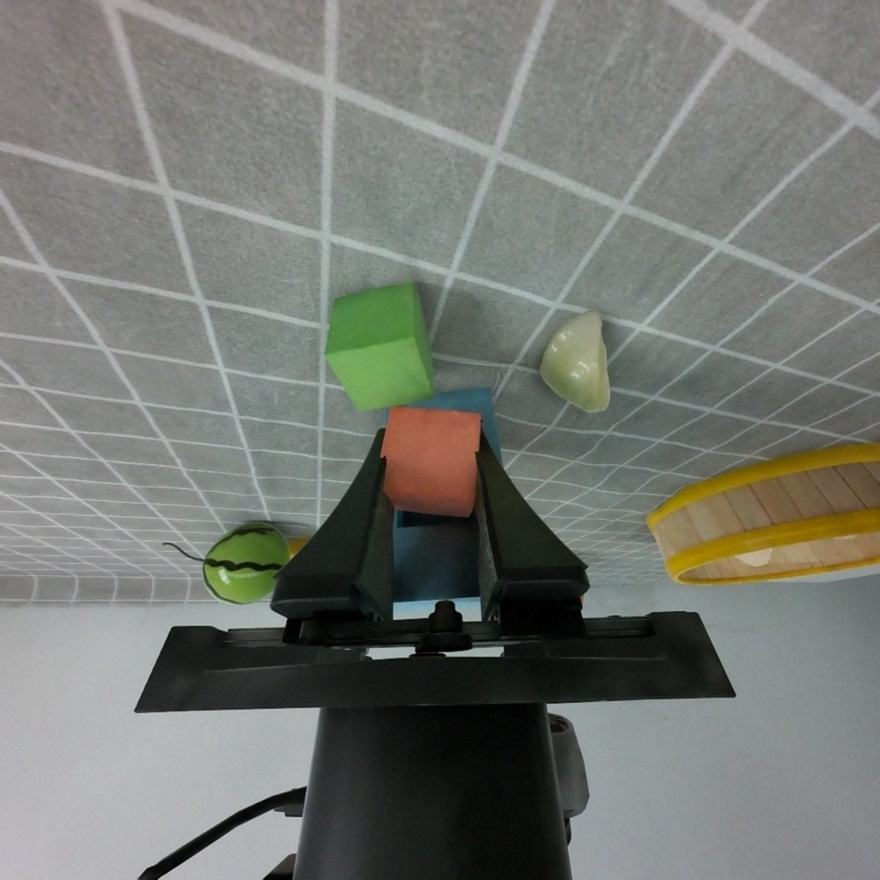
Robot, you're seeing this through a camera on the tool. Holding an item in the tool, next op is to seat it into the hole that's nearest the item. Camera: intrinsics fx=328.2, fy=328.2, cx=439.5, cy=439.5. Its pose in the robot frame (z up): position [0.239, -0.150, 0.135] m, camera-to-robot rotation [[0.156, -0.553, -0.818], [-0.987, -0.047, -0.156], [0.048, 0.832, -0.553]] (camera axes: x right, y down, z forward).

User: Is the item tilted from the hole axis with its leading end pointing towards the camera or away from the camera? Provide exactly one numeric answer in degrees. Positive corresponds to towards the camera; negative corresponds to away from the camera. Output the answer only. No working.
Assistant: -12

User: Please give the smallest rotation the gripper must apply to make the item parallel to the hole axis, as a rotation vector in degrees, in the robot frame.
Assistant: [-3, 10, 7]

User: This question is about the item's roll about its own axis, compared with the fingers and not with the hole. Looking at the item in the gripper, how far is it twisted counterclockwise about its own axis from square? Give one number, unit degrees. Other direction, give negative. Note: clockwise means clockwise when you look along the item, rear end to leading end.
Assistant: -8

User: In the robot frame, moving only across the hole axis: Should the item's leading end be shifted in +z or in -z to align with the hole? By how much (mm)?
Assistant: 2.6 mm +z

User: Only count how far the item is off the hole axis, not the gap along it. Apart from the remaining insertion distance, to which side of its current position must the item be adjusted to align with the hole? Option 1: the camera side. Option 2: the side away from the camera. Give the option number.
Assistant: 1

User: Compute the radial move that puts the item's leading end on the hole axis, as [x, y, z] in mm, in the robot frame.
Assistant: [0.0, -0.1, 2.6]

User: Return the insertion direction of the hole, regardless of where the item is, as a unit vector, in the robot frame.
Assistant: [-0.95, -0.31, 0.00]

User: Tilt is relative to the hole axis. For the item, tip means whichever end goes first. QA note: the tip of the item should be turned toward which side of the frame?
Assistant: Right

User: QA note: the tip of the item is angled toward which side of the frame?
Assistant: Left

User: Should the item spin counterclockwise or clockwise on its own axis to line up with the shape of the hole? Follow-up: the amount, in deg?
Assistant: 9° counterclockwise

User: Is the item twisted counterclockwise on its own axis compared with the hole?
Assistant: No
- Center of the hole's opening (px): [436, 487]
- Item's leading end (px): [433, 477]
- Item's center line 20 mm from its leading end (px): [431, 462]
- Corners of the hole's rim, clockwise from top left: [398, 459], [472, 450], [480, 521], [396, 528]
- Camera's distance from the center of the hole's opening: 15.6 cm
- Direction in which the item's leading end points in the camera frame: [0.02, 0.39, 0.92]
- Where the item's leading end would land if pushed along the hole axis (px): [436, 482]
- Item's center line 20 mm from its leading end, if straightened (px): [425, 455]
